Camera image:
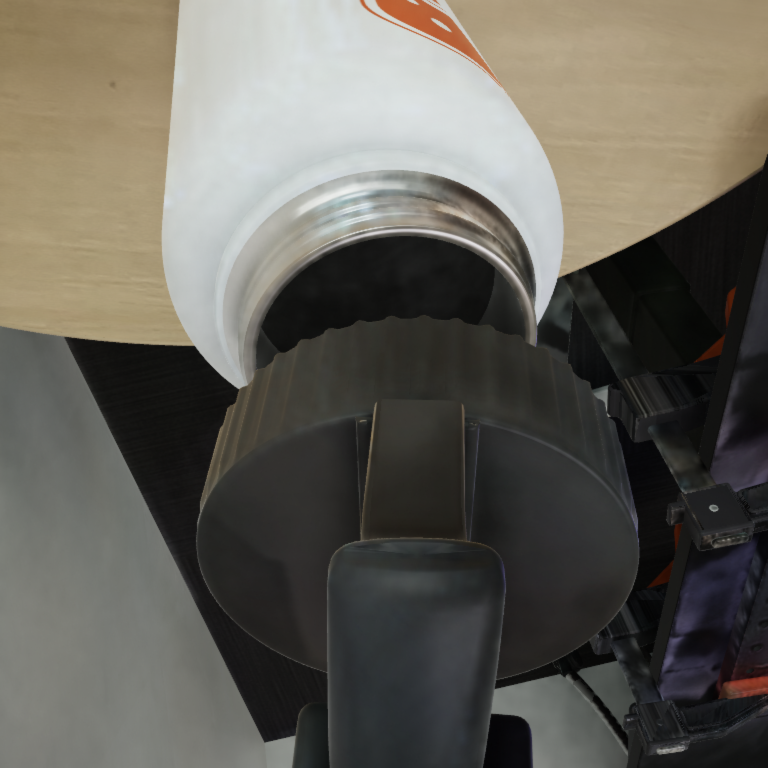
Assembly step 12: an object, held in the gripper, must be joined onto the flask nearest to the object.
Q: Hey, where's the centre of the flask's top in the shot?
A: (393, 358)

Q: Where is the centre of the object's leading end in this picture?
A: (417, 473)

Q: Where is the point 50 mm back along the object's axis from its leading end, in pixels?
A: (409, 756)

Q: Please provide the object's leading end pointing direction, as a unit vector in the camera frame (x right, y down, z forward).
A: [0.05, -0.66, 0.75]

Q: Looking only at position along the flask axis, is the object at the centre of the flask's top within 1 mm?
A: no

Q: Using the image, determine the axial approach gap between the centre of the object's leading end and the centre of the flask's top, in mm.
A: 29.9 mm

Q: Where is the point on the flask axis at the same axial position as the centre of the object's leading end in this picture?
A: (420, 463)

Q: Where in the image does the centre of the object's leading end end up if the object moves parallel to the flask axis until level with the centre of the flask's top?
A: (390, 367)

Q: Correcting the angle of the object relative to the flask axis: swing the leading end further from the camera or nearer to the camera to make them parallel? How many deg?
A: 0°

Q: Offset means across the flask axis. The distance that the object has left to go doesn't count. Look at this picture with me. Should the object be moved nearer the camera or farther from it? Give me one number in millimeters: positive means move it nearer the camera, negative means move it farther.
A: +2.1 mm

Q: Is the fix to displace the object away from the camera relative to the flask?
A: No

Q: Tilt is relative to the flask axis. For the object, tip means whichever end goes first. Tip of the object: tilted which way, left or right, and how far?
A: 11° to the right
